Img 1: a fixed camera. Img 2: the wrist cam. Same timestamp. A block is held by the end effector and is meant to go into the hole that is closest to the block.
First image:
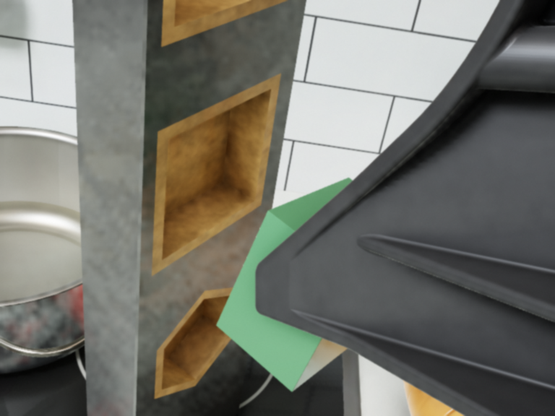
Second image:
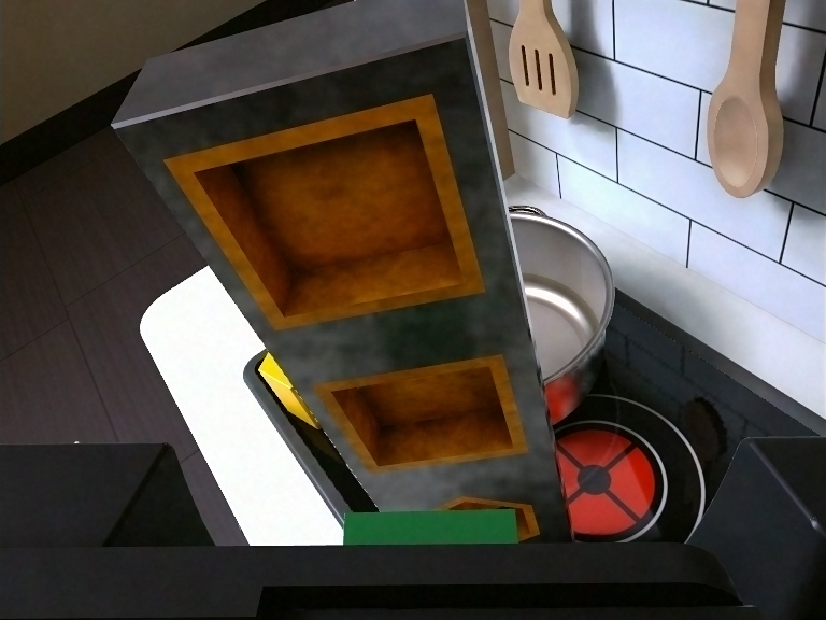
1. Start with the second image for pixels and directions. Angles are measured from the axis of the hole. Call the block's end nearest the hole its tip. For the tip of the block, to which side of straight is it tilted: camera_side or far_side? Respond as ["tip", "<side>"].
["tip", "camera_side"]
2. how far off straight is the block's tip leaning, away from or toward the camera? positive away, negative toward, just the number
-7°
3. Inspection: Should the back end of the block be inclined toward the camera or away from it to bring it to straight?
The back end should be inclined 7° toward the camera.
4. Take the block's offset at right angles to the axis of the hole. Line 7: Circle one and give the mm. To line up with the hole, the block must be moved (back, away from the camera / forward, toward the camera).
Forward, toward the camera, 9.3 mm
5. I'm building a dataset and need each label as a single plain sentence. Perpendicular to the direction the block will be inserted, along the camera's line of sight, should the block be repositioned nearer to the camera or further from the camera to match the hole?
It should be repositioned nearer to the camera.
